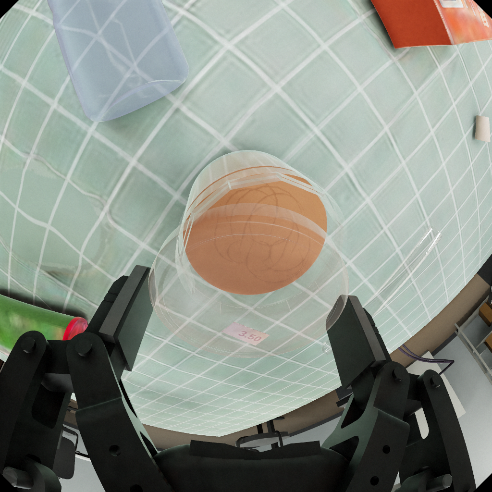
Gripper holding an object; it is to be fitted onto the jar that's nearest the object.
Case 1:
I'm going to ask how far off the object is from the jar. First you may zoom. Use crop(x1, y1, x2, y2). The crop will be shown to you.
crop(110, 100, 400, 390)
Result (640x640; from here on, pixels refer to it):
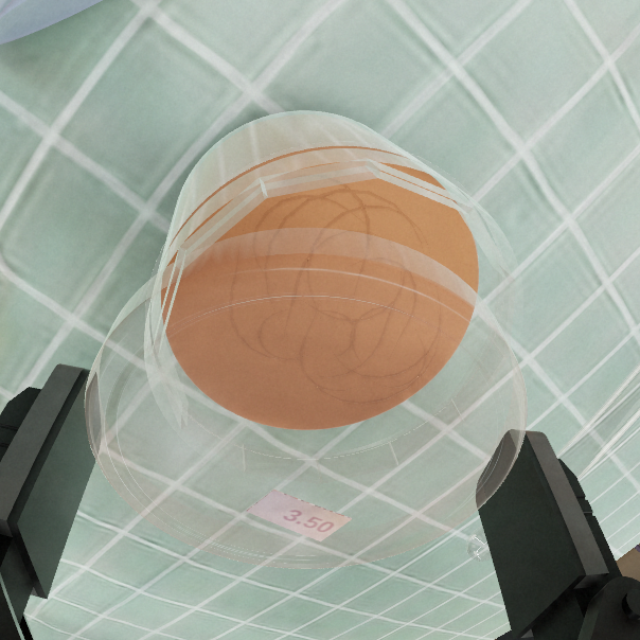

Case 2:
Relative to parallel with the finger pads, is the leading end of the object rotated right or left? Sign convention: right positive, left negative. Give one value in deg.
0.1

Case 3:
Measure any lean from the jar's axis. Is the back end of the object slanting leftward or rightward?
It slants leftward.

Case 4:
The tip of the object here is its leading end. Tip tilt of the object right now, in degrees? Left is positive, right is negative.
-8.8°

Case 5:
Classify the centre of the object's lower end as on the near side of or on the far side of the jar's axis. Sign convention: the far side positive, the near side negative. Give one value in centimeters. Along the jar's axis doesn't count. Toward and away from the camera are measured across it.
0.7

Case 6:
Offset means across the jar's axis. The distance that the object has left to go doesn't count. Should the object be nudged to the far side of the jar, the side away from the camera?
No

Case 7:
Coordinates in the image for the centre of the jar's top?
(345, 358)

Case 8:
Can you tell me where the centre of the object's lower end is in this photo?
(305, 424)

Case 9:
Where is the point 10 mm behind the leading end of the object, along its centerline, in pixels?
(305, 463)

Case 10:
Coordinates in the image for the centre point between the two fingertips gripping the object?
(304, 425)

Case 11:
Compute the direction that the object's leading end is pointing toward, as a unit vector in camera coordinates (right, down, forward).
[0.01, -0.57, 0.82]

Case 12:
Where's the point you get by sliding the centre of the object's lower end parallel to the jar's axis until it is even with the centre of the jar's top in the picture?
(300, 400)

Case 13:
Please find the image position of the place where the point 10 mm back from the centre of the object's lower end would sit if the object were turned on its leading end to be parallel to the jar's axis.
(313, 461)

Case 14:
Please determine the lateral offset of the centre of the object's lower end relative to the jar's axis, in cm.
1.3 cm
